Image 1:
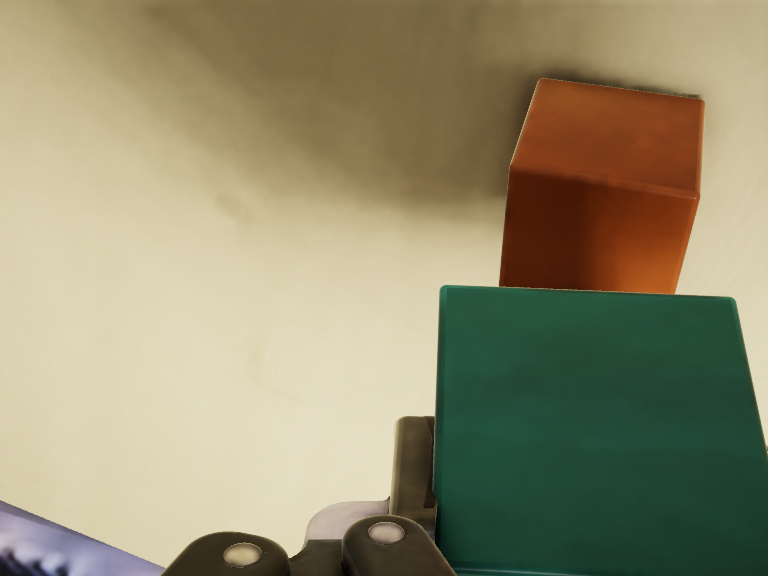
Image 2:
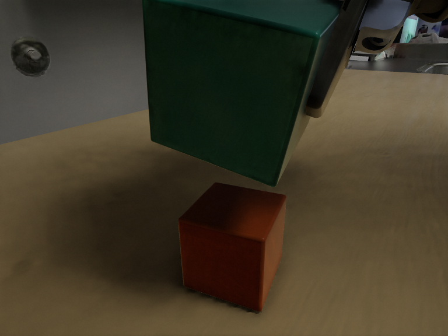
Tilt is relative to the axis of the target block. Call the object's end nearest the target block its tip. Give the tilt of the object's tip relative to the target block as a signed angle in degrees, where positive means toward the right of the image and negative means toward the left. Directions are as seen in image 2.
-7°
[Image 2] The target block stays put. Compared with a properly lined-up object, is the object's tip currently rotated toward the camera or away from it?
The tip is rotated 15° away from the camera.
